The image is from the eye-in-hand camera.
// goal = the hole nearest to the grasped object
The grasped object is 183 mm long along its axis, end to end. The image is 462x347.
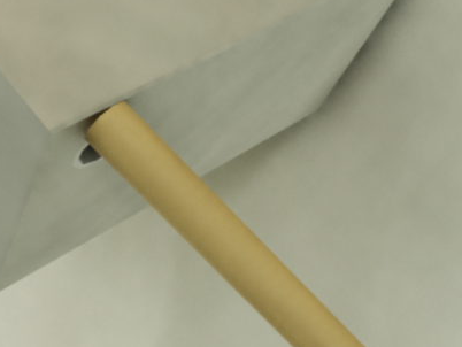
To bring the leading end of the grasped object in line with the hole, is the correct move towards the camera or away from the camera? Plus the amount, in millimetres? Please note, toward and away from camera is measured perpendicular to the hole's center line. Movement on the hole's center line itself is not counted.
8 mm away
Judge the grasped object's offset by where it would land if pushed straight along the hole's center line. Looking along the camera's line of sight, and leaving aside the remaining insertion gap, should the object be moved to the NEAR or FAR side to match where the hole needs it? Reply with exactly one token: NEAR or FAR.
FAR
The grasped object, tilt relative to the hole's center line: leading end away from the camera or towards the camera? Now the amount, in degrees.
4° towards
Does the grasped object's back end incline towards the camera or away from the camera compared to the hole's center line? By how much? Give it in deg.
4° away
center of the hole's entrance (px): x=104, y=143
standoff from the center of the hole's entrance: 1 mm
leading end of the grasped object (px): x=105, y=121
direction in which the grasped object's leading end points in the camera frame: [-0.70, -0.71, 0.01]
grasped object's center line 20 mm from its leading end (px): x=224, y=240
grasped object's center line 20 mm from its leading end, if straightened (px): x=211, y=249
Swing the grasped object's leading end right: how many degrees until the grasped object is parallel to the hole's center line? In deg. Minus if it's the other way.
5
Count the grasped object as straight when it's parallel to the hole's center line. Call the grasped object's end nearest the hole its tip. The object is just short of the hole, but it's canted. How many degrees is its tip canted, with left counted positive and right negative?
+5°
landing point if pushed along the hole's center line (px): x=103, y=117
